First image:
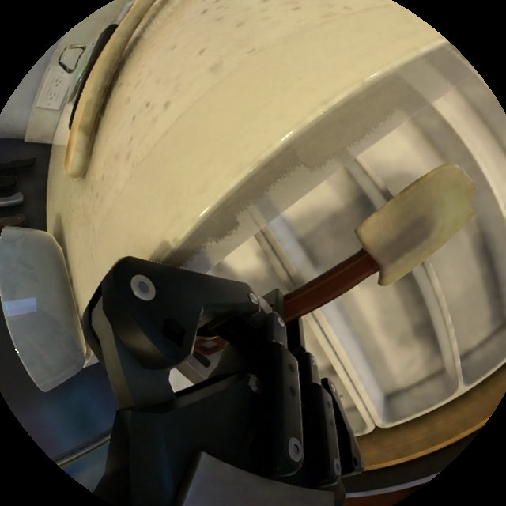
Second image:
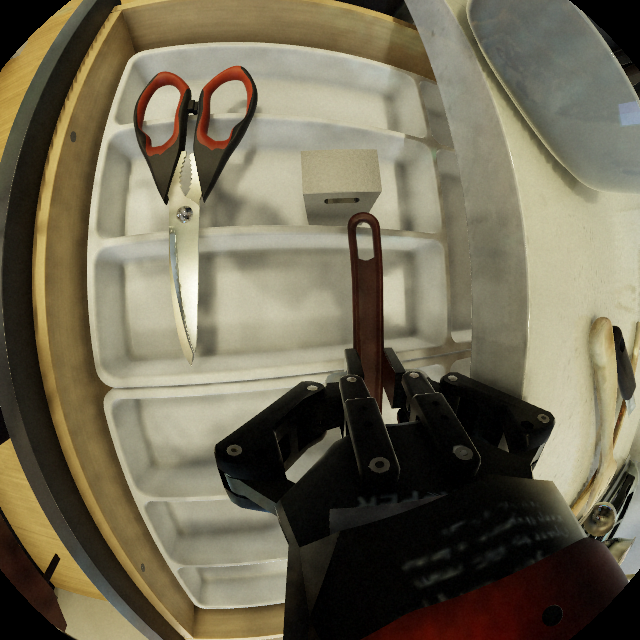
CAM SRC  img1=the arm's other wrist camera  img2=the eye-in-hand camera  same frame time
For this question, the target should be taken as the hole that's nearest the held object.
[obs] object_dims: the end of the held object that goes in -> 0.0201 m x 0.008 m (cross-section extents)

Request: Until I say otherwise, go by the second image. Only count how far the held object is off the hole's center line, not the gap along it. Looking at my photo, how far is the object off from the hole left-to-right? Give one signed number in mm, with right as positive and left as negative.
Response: +12 mm
